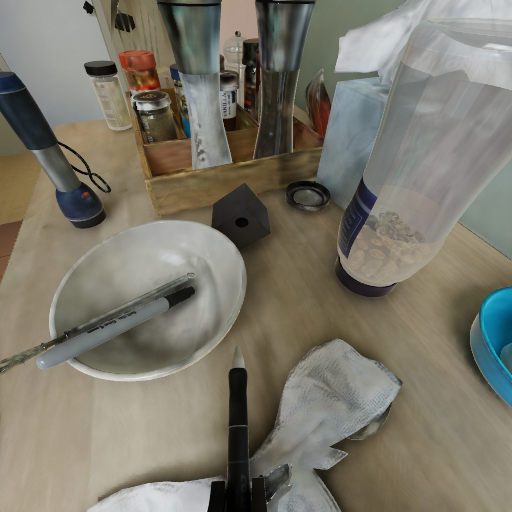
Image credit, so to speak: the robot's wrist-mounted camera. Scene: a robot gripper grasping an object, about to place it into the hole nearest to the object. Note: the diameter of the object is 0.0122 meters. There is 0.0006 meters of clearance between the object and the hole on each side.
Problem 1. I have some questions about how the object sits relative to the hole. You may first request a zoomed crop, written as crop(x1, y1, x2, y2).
crop(60, 200, 360, 500)
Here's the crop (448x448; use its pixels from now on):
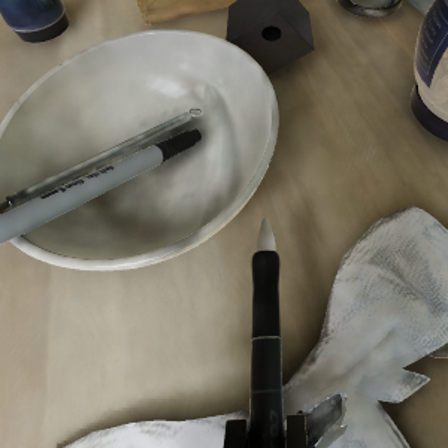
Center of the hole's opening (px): (271, 33)
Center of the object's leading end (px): (265, 219)
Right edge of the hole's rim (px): (281, 33)
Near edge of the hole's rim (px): (271, 26)
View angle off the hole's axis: 40.8°
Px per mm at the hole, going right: 1.5
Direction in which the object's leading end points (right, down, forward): [-0.05, -0.75, 0.66]
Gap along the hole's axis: 125 mm
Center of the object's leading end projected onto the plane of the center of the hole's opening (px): (263, 36)
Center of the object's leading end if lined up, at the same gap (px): (278, 216)
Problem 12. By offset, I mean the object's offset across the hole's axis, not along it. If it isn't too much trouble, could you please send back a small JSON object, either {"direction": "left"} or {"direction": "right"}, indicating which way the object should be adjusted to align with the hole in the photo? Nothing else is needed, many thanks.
{"direction": "right"}
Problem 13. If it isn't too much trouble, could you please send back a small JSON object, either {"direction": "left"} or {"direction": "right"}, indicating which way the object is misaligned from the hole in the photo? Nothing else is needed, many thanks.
{"direction": "left"}
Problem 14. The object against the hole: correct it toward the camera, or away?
toward the camera
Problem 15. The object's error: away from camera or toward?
Away from the camera.
